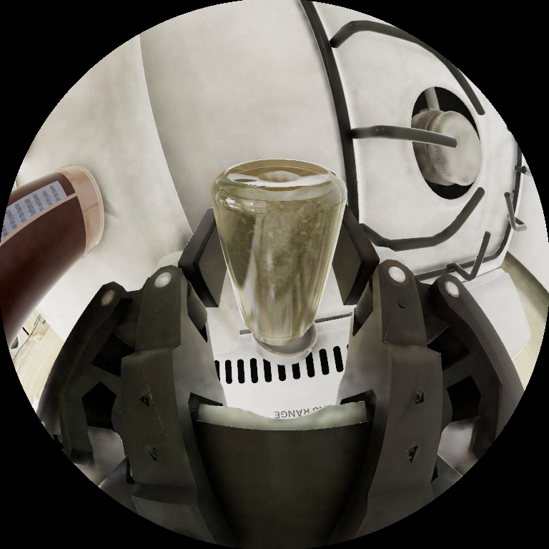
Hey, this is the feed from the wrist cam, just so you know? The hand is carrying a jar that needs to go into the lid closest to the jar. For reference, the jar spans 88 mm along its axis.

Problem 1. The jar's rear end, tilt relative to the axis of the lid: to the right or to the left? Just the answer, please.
Left
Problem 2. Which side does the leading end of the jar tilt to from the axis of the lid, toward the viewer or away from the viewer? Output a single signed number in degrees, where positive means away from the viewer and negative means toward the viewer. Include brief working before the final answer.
If it were straight, the jar would be seen about 42° from end-on
It's seen about 30° from end-on
Its rear end leans 42 - 30 = 12° toward the viewer, so its leading end points away from the viewer
Answer: 12
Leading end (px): (278, 316)
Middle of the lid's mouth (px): (285, 327)
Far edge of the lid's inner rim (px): (290, 307)
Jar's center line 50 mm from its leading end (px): (278, 257)
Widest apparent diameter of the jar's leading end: 63 px
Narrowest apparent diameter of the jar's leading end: 54 px
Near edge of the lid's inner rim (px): (280, 353)
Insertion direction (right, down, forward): [-0.12, 0.81, 0.58]
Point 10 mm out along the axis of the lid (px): (288, 318)
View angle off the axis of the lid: 39°
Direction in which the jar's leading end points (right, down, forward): [0.01, 0.68, 0.73]
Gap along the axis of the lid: 11.0 mm
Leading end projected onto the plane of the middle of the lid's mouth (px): (276, 327)
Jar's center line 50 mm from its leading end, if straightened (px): (292, 245)
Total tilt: 14°
